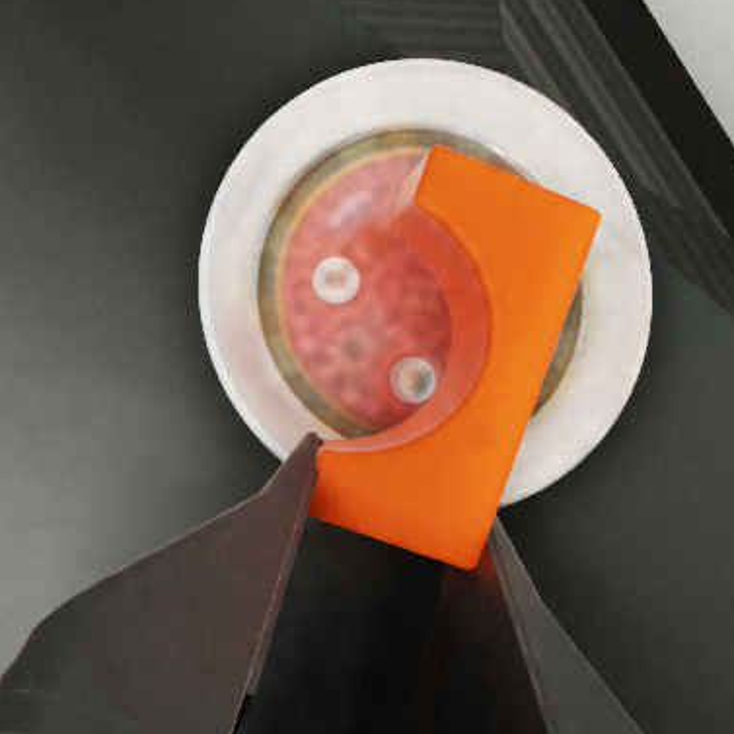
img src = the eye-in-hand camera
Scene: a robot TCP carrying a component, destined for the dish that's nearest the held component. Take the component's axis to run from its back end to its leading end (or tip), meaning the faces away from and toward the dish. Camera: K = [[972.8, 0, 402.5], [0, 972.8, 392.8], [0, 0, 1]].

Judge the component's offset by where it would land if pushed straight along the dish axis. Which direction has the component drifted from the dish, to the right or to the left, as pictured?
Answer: It has drifted to the left.
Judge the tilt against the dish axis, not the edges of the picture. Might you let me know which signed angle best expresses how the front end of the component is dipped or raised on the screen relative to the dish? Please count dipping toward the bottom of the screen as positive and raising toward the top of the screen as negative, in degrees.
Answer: -4°
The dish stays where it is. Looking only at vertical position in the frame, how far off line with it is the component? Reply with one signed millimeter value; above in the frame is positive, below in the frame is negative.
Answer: -14.2 mm
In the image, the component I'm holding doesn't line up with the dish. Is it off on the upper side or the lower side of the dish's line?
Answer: lower
